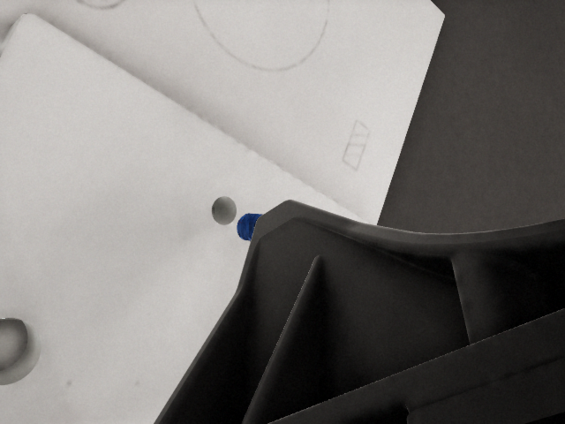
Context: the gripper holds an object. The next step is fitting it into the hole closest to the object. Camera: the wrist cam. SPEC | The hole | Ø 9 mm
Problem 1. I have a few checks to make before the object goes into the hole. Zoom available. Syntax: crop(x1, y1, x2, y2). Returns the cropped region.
crop(180, 180, 280, 280)
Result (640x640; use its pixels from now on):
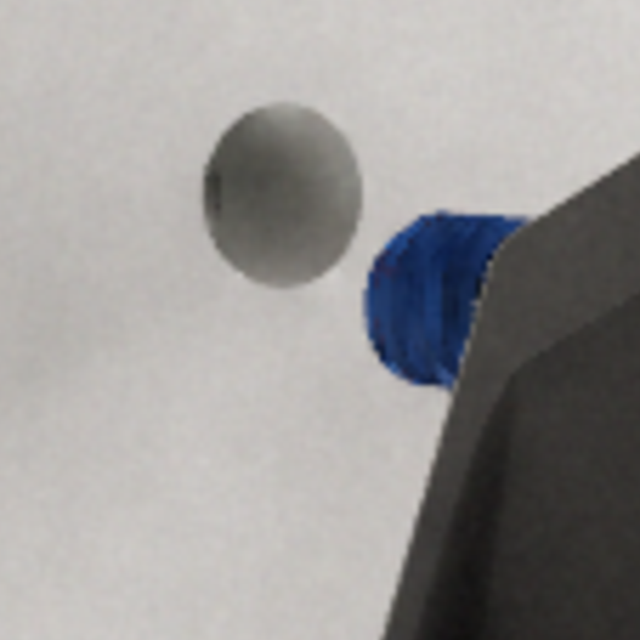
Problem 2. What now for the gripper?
Swing the object's back end 2° to the near side, pivoting on its leading end. Shift the object 0.0047 m toward the top of the picture and 0.0010 m to the far side. Then guide it straight in.
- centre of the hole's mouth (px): (285, 195)
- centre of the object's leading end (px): (433, 298)
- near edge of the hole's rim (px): (205, 192)
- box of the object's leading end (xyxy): [361, 211, 504, 386]
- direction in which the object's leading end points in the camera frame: [-0.62, -0.04, 0.78]
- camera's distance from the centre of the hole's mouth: 18.9 cm
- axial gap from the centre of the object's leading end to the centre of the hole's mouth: 0.0152 m
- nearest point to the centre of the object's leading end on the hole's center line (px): (454, 197)
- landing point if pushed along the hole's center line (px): (264, 289)
